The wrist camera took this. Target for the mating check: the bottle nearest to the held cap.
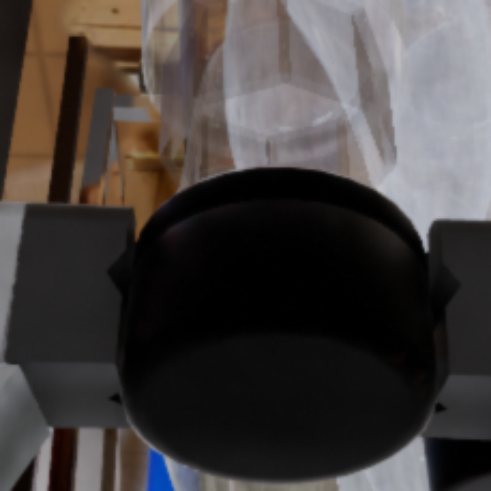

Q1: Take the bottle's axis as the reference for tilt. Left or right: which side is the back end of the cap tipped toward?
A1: Left
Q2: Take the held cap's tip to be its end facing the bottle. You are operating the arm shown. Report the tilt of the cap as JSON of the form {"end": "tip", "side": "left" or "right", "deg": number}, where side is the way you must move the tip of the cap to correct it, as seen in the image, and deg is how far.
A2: {"end": "tip", "side": "left", "deg": 2}
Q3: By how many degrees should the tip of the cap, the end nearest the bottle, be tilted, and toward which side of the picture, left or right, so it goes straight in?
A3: 2° to the left
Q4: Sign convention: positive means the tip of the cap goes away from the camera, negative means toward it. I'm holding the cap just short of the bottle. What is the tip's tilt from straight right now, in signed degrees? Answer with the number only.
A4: 4
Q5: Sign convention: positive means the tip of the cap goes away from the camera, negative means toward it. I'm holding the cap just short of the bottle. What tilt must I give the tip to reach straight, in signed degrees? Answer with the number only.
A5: -4
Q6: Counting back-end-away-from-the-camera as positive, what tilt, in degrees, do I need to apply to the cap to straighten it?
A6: 4 degrees
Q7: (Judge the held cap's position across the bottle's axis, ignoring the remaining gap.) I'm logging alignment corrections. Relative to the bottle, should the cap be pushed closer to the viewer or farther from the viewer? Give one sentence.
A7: It should be pushed closer to the viewer.
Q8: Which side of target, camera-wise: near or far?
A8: Far.
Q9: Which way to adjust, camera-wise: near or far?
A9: Near.
